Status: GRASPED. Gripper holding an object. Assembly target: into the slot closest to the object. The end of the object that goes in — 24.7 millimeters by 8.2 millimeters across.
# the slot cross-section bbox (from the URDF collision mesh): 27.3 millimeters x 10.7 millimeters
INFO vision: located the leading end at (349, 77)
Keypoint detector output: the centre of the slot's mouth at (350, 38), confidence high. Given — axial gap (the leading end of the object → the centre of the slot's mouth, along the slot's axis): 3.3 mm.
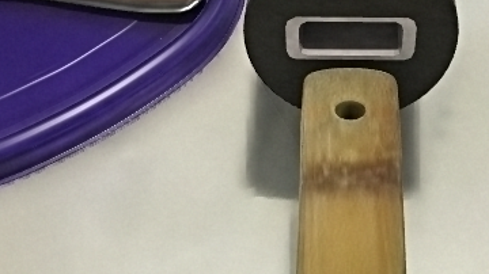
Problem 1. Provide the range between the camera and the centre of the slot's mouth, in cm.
23.0 cm

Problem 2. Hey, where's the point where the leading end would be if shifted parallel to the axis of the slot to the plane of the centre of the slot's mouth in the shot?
(349, 69)

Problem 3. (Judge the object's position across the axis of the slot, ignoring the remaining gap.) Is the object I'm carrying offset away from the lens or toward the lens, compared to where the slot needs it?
It's offset away from the lens.

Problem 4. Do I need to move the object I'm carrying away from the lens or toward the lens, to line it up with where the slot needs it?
I need to move it toward the lens.

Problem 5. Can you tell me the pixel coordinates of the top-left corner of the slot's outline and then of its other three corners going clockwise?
(298, 21), (403, 22), (401, 56), (299, 55)

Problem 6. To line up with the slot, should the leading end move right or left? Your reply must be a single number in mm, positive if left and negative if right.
-0.3

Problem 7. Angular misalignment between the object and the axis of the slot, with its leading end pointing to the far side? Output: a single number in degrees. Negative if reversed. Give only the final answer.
1

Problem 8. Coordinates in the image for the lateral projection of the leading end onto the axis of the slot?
(350, 46)

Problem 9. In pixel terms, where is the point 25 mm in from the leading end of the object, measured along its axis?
(349, 137)

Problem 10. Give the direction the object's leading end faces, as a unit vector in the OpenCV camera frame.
[0.01, -0.70, 0.71]
